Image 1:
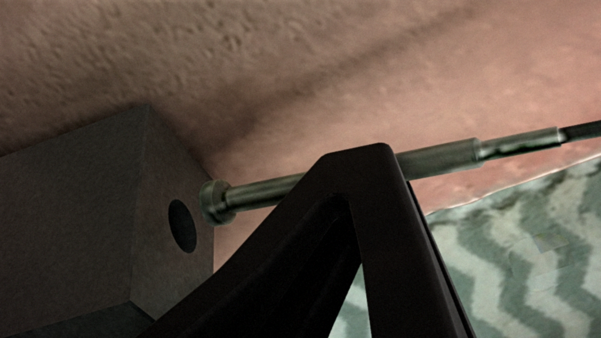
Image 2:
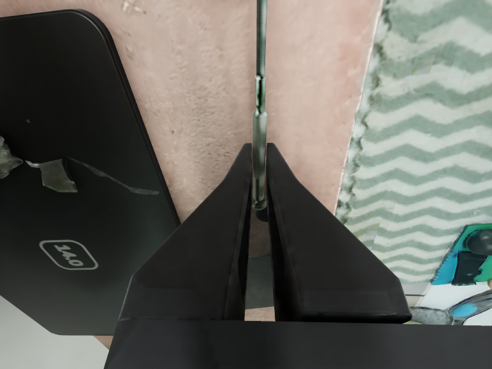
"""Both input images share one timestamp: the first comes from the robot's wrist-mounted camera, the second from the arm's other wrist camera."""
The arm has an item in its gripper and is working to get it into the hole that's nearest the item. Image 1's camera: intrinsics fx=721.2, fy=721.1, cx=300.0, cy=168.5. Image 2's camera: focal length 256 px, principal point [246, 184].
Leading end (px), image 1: [209, 204]
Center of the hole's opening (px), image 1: [182, 226]
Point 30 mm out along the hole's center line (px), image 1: [303, 188]
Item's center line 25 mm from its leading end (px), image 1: [311, 184]
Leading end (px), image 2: [258, 203]
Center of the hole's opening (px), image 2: [266, 214]
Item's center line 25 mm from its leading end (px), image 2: [258, 173]
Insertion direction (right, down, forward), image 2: [-0.02, 0.78, 0.63]
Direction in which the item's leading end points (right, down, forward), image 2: [0.03, 0.64, 0.77]
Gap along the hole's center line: 9.9 mm
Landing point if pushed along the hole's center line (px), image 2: [257, 216]
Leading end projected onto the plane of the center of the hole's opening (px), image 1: [169, 217]
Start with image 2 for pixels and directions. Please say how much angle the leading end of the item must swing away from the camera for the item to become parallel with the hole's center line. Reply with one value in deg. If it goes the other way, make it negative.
-12
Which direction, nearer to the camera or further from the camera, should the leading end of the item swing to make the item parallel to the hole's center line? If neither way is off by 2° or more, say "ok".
Nearer
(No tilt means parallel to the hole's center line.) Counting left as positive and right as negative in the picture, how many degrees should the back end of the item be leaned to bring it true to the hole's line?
-2°
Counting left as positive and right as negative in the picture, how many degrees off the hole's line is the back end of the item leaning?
2°
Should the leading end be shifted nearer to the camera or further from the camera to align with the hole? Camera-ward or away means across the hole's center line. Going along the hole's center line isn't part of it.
Further
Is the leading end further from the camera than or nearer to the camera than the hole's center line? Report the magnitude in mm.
2.4 mm nearer
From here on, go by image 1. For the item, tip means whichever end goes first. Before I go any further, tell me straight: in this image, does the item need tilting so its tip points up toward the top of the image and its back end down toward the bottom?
No
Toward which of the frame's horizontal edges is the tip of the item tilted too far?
Toward the top edge
